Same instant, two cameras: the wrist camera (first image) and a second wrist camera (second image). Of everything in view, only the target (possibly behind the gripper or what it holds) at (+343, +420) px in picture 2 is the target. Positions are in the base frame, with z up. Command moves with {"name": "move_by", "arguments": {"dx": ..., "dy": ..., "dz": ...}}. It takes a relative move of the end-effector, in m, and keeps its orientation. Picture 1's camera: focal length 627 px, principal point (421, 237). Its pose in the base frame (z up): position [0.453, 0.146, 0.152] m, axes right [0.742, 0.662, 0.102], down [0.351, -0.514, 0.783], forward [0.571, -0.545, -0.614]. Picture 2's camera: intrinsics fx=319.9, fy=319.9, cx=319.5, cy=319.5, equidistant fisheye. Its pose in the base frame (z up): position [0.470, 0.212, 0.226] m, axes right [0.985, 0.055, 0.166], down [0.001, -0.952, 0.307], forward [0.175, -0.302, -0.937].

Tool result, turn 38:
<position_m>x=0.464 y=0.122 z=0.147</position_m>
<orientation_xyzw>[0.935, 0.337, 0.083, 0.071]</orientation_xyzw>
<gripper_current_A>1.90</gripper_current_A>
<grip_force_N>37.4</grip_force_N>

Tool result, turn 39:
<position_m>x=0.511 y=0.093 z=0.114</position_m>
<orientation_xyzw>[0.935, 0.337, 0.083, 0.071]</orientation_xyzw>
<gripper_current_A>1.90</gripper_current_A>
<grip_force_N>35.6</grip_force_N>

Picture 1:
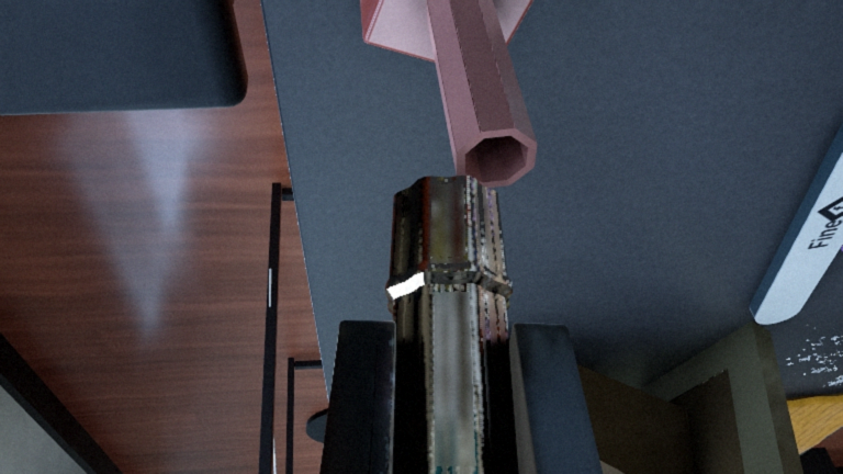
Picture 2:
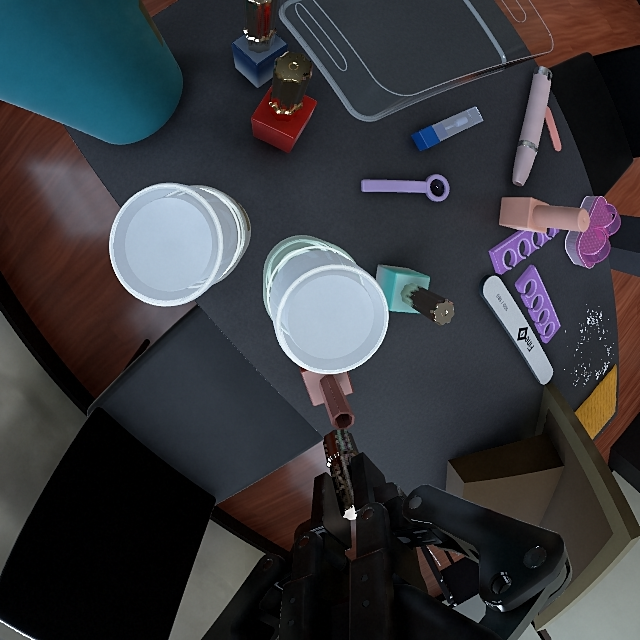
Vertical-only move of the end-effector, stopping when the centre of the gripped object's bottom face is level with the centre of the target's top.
{"name": "move_by", "arguments": {"dx": 0.000, "dy": 0.000, "dz": -0.005}}

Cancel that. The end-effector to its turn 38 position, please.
{"name": "move_by", "arguments": {"dx": -0.047, "dy": 0.029, "dz": 0.033}}

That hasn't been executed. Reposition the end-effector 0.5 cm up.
{"name": "move_by", "arguments": {"dx": 0.000, "dy": 0.000, "dz": 0.005}}

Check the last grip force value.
35.6 N
